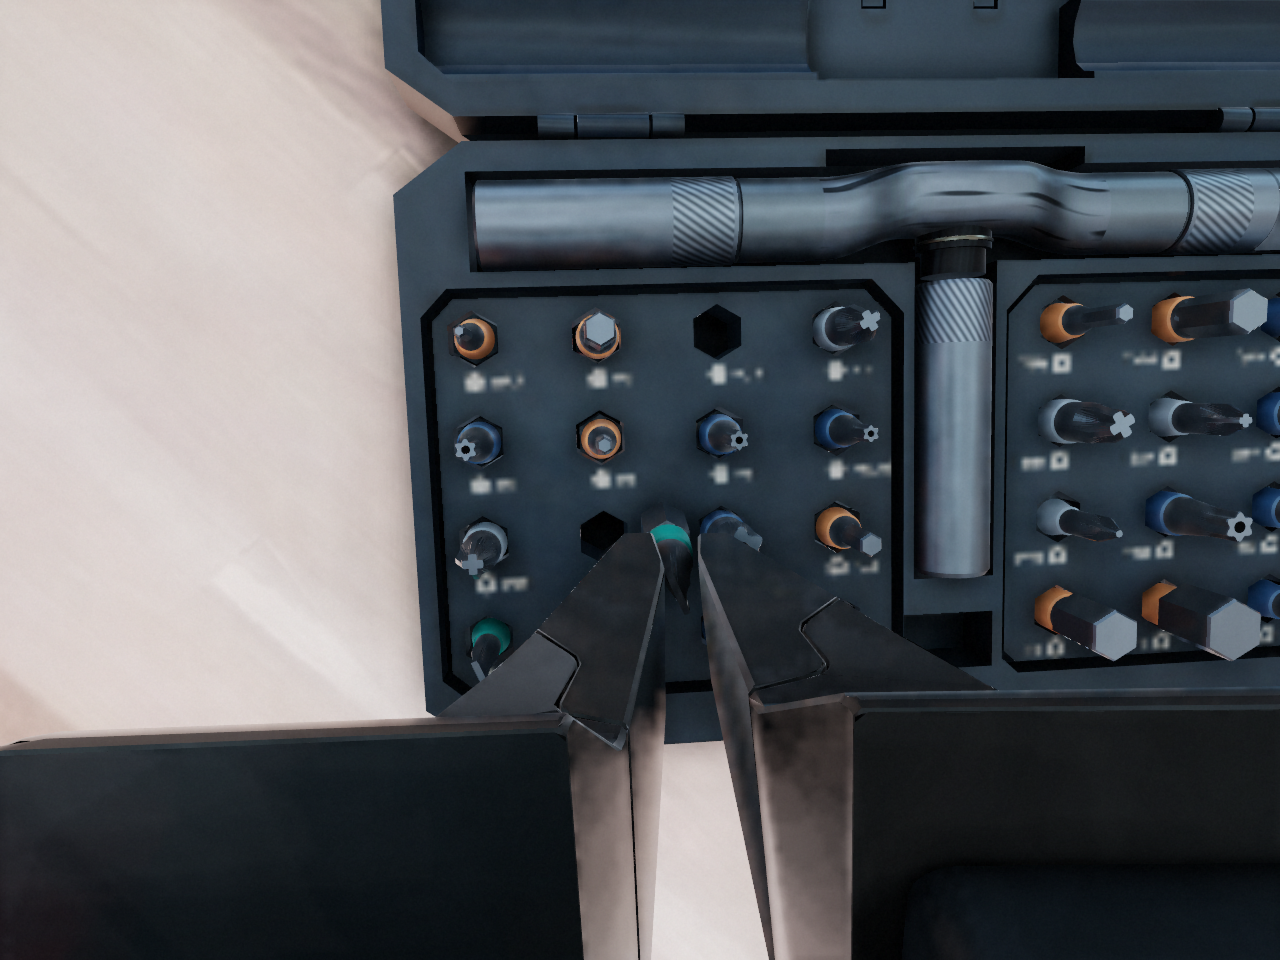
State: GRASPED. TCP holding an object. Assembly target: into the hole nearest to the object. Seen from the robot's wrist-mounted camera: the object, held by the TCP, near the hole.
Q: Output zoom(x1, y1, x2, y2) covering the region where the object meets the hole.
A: zoom(520, 390, 780, 650)
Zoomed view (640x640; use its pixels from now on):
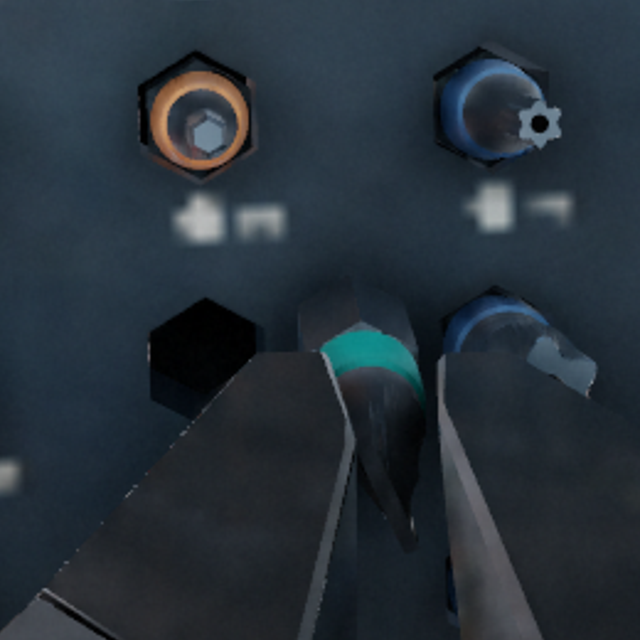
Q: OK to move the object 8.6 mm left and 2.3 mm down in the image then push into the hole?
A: No. Swing the object's tail end 9.7° up in the image, pivoting on its leading end. Then make that move, and push it straight in.
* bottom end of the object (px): x=349, y=328
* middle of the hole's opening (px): x=207, y=363
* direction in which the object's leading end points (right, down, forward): [-0.05, -0.27, 0.96]
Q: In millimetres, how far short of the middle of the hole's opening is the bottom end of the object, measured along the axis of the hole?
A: Unclear when looking along the axis: roughly 0 to 5 mm. A side view would help.
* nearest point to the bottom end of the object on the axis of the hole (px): x=208, y=367
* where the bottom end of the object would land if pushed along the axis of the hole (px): x=347, y=324
